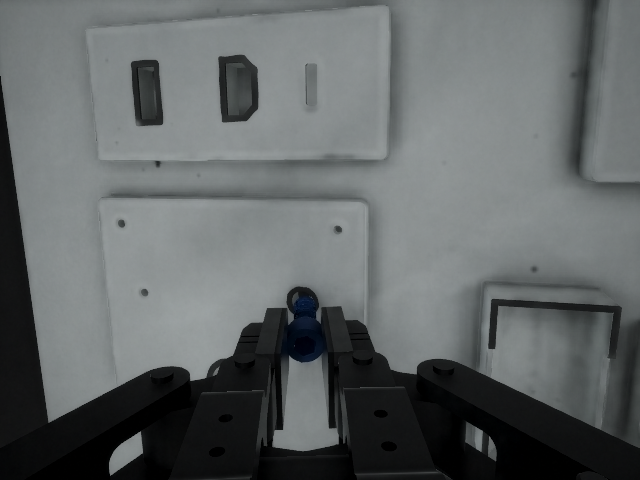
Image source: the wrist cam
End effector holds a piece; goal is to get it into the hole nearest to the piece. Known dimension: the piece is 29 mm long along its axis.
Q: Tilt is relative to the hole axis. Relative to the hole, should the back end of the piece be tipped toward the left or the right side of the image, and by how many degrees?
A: Toward the left side, 14 degrees
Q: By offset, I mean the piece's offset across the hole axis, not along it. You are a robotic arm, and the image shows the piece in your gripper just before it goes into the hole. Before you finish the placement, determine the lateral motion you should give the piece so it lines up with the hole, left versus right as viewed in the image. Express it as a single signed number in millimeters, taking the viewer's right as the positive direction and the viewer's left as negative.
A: -2.0 mm
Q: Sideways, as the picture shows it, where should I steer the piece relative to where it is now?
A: Further left
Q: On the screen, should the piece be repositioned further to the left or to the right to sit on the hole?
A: It should be repositioned further to the left.
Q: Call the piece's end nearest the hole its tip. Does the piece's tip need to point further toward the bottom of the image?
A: Yes
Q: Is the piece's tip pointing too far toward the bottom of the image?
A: No
